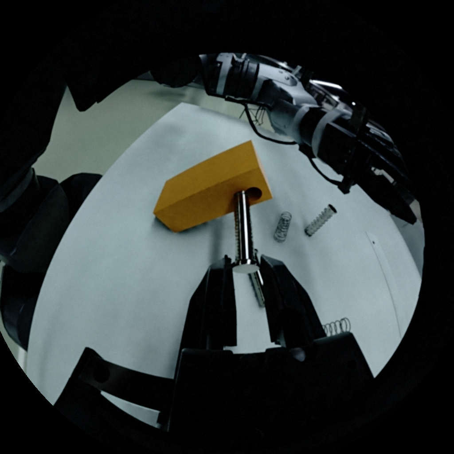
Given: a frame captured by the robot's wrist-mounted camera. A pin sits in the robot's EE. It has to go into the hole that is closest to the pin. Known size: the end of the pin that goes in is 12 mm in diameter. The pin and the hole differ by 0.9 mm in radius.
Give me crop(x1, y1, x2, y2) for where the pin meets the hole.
crop(210, 160, 310, 260)
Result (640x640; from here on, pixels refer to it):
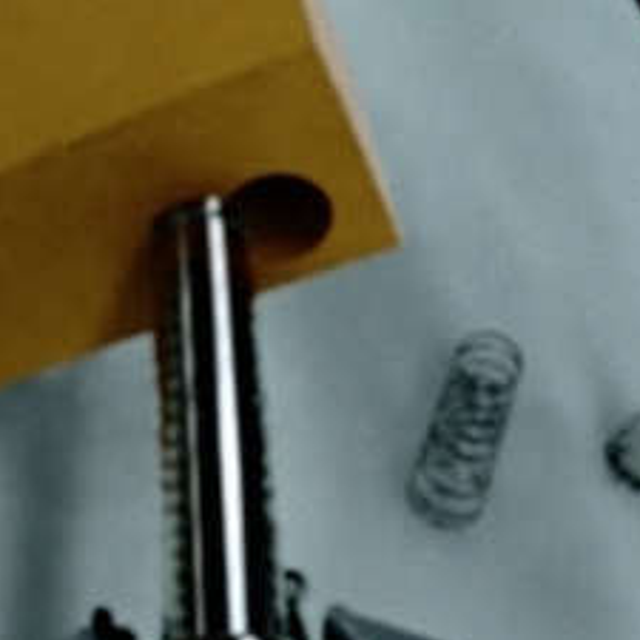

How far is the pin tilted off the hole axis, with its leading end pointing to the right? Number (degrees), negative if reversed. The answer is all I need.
1.0

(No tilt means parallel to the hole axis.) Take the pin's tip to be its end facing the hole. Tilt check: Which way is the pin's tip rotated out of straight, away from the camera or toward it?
The tip is rotated 6.0° toward the camera.

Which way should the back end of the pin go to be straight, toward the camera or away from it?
Toward the camera, by 6.0°.

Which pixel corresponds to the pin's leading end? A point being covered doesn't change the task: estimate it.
(199, 231)

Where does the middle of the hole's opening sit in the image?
(276, 219)

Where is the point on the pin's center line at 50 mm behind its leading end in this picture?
(223, 620)

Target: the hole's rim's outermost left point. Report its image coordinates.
(219, 226)

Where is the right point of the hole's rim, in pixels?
(333, 213)

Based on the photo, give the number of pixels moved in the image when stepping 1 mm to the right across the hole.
8.3

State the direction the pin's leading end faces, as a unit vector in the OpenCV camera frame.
[0.00, -0.83, 0.55]

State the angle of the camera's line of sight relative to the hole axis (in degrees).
40.2°

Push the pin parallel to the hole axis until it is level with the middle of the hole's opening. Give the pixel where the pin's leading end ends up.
(198, 226)
